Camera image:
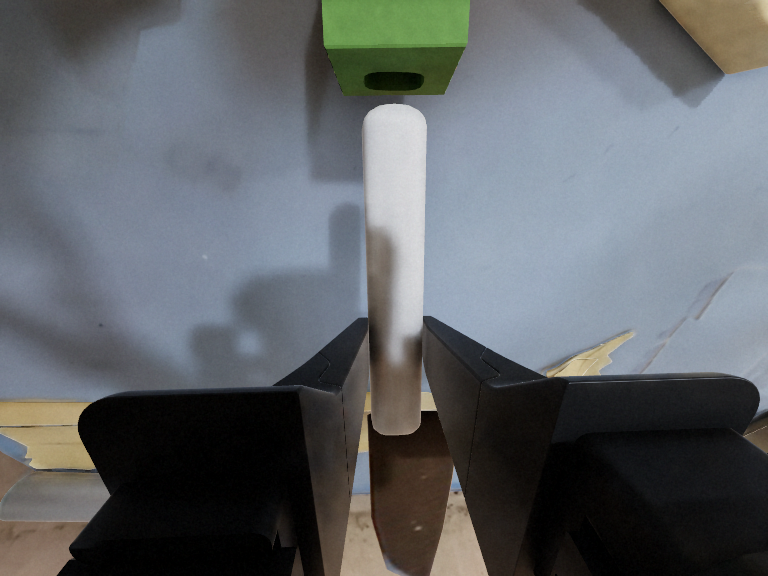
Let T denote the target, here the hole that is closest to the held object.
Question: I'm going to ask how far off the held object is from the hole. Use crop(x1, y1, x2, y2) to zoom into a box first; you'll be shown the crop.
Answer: crop(180, 0, 560, 380)
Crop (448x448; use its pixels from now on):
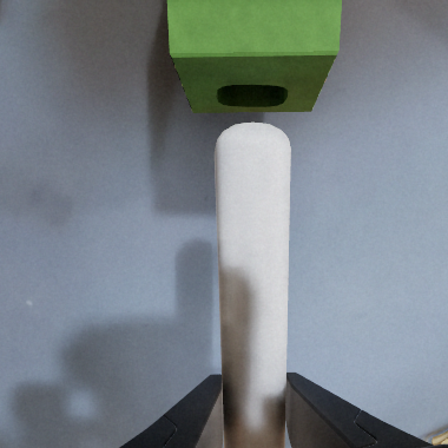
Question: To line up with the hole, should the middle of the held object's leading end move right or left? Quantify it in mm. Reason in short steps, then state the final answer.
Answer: Leading end at (252, 124), hole at (252, 96)
Gap along the axis ≈ 11.8 mm
Pushed straight in, it lands at (252, 71)
Its miss has a component of 0.2 px right
Scale that way ≈ 3.71 px/mm
Offset = 0.2 / 3.71 = 0.1 mm
Answer: left, 0.1 mm
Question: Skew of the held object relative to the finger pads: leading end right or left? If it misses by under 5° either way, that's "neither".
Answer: neither
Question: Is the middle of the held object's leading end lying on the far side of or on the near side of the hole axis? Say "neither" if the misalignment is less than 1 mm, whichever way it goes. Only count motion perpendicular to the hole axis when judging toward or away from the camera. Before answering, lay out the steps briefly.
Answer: Leading end at (252, 124), hole at (252, 96)
Gap along the axis ≈ 11.8 mm
Pushed straight in, it lands at (252, 71)
Its miss has a component of 25.3 px to the near side
Scale that way ≈ 1.8 px/mm
Offset = 25.3 / 1.8 = 14.1 mm
Answer: near side
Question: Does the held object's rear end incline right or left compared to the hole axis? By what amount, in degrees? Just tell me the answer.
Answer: right, 1°
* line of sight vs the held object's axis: 73°
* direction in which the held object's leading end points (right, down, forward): [-0.01, -0.97, -0.26]
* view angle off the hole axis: 69°
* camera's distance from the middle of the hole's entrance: 12.0 cm
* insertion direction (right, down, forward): [0.00, -0.97, -0.25]
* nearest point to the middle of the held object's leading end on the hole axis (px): (251, 141)
